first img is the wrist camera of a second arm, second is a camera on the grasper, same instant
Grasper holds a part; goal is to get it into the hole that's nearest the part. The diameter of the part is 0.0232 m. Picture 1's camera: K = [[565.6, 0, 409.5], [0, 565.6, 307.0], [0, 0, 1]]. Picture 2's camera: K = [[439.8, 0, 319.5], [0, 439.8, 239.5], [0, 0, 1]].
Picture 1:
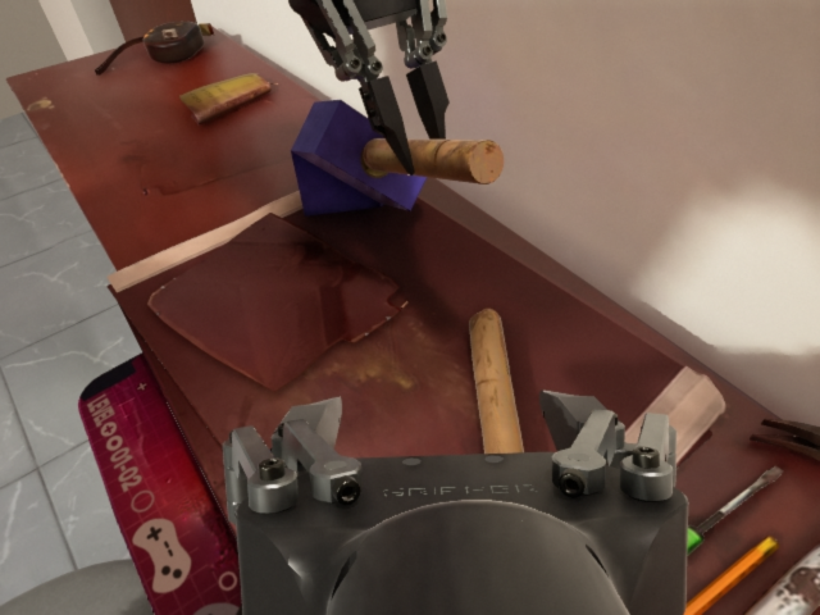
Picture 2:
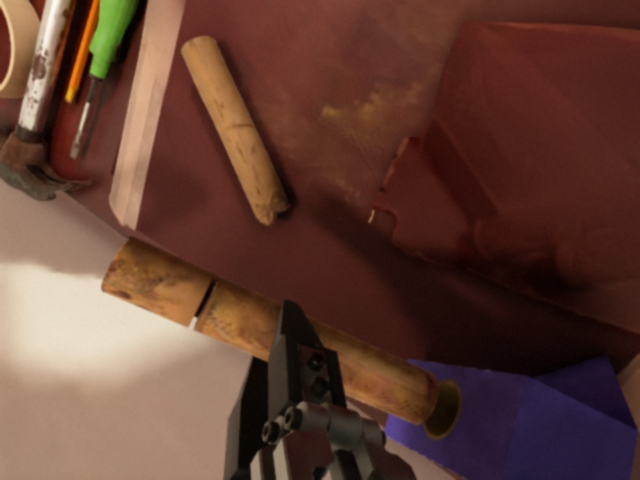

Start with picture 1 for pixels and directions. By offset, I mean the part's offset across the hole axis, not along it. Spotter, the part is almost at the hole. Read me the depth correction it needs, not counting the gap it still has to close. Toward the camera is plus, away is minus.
-8.4 mm
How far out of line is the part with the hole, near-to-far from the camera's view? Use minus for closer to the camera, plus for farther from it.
-8.4 mm
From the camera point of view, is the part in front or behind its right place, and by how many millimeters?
In front, 8.4 mm
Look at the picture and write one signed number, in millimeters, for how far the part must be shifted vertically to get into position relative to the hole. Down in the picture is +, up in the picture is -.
+3.4 mm
